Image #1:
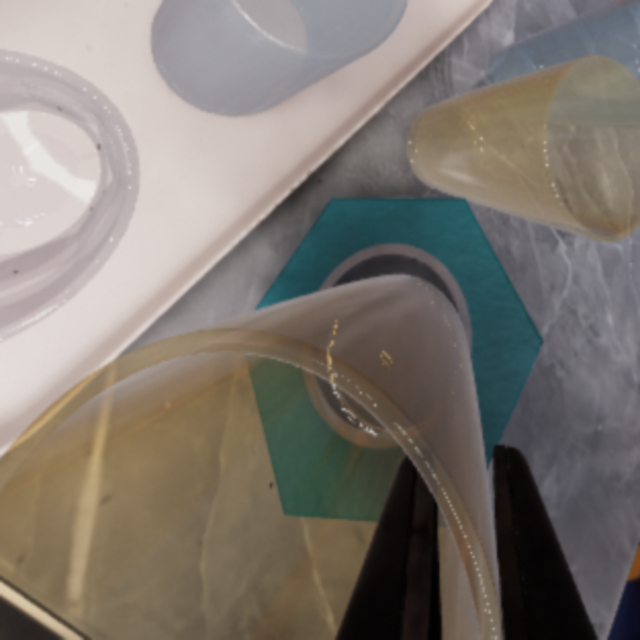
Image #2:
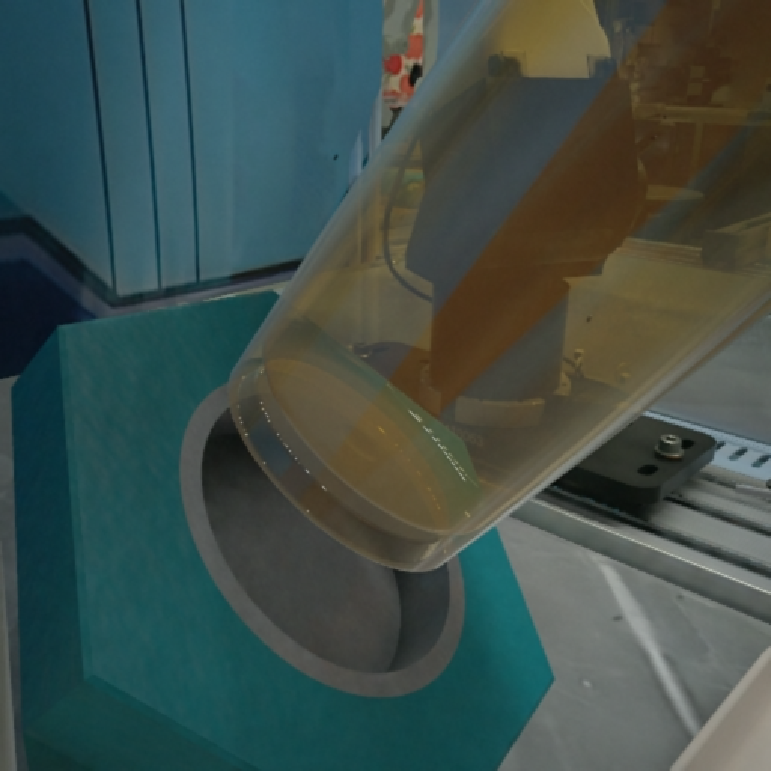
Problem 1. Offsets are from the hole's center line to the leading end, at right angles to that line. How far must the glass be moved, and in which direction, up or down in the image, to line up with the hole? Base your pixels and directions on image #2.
9.0 mm down

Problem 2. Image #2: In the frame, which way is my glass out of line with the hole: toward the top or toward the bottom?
top

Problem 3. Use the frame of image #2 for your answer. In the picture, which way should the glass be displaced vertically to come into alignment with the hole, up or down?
Down

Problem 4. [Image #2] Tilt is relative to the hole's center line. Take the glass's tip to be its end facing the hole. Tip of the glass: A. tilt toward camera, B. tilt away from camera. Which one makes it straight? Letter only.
B

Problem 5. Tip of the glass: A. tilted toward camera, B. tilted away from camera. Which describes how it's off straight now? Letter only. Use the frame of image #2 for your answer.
A

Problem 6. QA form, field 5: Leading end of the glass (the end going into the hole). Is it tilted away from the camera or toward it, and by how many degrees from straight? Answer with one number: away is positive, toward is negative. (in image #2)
-11°

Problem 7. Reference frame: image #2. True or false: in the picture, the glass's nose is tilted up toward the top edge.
False

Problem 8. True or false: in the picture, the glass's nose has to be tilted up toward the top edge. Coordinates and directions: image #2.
True

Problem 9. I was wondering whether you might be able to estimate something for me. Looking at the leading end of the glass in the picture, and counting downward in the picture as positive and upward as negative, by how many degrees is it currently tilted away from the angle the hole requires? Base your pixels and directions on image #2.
+7°
